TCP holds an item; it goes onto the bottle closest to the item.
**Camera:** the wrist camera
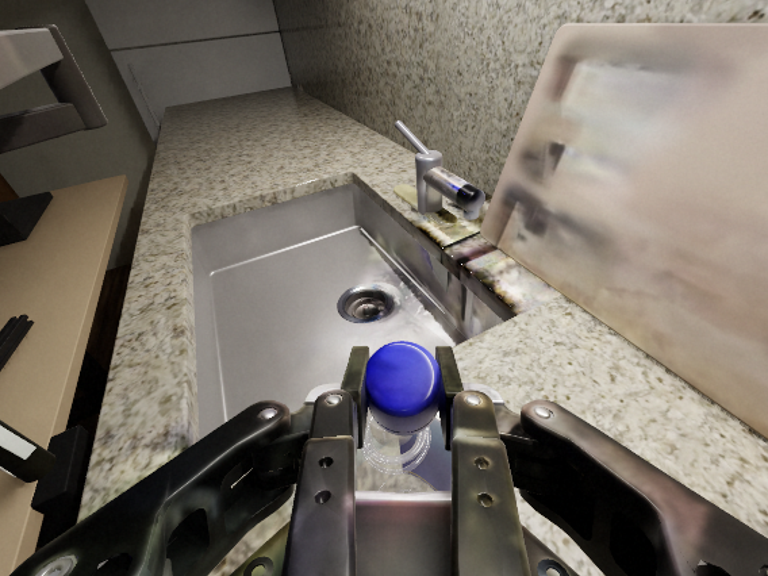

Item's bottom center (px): [403, 397]
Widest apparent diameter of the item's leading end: 73 px
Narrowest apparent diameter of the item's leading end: 72 px
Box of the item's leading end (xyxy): [368, 363, 440, 436]
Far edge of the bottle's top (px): [387, 380]
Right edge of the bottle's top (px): [418, 401]
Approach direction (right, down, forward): [0.08, 0.81, 0.59]
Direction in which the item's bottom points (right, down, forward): [0.07, 0.70, 0.71]
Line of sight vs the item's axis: 21°
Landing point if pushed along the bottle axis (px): [404, 408]

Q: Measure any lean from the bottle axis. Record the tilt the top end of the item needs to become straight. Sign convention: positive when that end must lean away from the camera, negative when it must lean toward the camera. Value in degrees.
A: 10°

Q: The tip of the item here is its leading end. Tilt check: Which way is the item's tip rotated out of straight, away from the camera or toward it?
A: The tip is rotated 10° away from the camera.

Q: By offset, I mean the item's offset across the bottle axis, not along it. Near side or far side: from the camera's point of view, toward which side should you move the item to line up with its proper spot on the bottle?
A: Far side
